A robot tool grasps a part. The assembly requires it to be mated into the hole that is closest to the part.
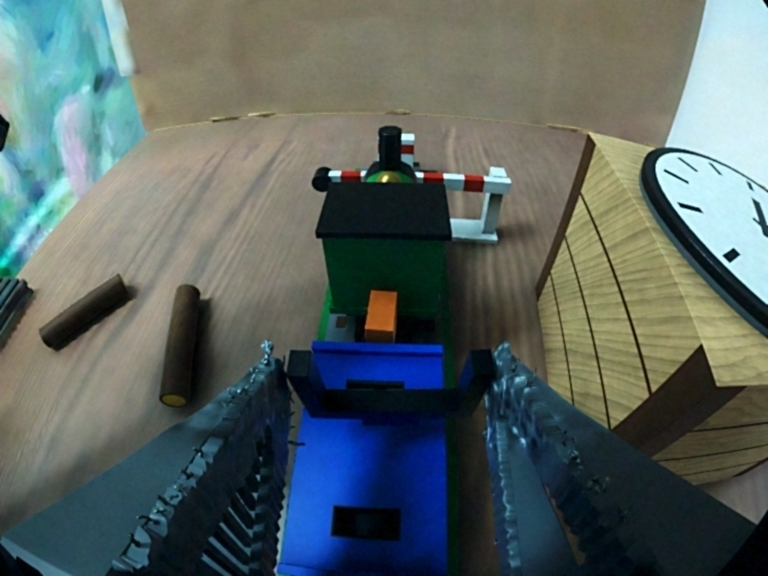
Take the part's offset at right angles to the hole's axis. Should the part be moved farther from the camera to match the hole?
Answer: Yes
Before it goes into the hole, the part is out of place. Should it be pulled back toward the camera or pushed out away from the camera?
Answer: Pushed out
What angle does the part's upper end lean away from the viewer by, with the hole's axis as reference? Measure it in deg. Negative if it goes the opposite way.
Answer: -4.2
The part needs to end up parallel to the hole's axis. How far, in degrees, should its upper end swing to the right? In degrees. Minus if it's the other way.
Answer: 0.8
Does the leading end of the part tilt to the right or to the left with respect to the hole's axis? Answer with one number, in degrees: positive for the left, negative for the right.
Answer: -0.8
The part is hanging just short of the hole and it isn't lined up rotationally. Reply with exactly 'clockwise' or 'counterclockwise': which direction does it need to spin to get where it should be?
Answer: clockwise
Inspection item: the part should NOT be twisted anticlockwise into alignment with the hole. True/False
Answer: True
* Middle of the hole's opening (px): [374, 393]
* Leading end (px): [391, 417]
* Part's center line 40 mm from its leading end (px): [390, 368]
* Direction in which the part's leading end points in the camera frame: [0.02, 0.62, 0.79]
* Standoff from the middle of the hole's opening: 10.8 mm
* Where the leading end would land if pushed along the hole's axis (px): [391, 427]
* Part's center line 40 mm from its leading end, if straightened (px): [392, 359]
